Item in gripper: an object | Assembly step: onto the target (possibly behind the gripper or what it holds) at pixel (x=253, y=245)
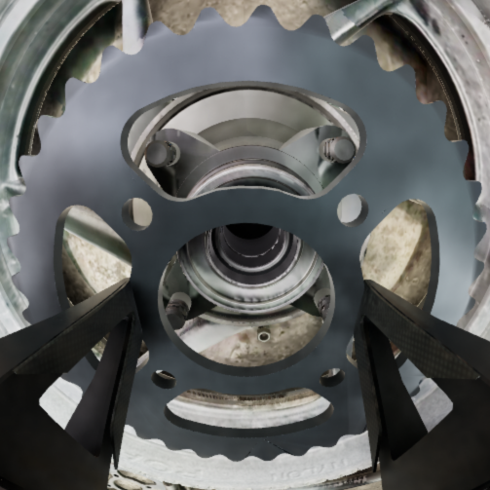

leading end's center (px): (246, 302)
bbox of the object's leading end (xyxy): [15, 12, 478, 454]
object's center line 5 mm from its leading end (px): (246, 309)
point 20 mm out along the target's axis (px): (255, 265)
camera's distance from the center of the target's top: 10.4 cm
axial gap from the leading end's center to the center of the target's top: 7.6 mm
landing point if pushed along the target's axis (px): (246, 292)
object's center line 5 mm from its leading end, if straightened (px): (246, 309)

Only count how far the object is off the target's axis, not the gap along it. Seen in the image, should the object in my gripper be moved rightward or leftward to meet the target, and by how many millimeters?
Rightward, 3.5 mm

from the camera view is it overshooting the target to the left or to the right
to the left

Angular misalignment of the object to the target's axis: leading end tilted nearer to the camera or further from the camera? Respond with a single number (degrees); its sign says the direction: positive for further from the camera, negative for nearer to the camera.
-1

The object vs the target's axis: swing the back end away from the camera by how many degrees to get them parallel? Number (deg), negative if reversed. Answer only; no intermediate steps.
-1

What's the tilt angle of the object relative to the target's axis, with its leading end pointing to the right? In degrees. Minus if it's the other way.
1

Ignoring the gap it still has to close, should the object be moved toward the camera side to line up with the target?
Yes

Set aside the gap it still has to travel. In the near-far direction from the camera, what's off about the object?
It's too far from the camera.
